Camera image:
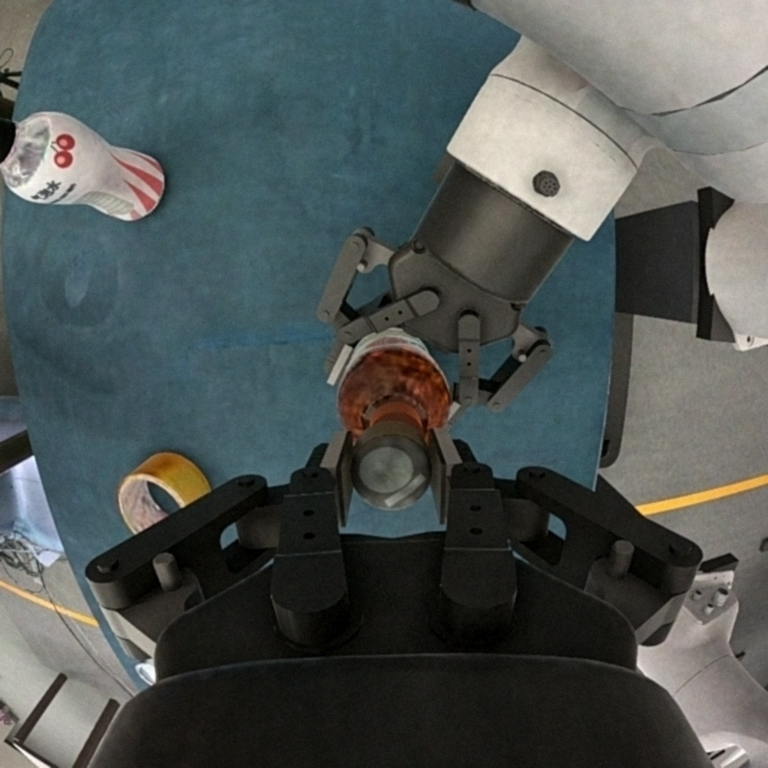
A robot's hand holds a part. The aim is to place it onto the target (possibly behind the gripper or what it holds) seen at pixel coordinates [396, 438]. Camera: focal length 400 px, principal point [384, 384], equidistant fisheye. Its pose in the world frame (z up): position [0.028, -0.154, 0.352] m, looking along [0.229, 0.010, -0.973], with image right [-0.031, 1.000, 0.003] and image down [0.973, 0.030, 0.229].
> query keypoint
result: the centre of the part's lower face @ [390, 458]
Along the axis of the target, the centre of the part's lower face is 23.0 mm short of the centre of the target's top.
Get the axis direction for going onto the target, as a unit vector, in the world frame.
[0.00, 0.00, -1.00]
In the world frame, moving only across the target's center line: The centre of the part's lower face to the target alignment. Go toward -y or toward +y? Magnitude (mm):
2.9 mm +y
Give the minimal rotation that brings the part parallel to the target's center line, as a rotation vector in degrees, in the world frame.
[0, 5, 0]
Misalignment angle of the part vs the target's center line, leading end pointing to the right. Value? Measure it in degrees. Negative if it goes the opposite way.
0
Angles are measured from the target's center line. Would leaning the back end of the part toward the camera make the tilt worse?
Yes
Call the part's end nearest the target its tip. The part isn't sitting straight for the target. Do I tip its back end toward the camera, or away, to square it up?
Away
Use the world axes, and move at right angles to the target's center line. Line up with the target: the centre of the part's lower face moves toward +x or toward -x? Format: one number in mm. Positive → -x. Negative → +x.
-0.2
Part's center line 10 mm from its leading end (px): [391, 466]
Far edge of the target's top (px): [397, 463]
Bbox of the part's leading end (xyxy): [352, 420, 429, 493]
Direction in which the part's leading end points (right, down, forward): [0.00, -0.14, 0.99]
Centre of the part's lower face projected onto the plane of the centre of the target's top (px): [389, 437]
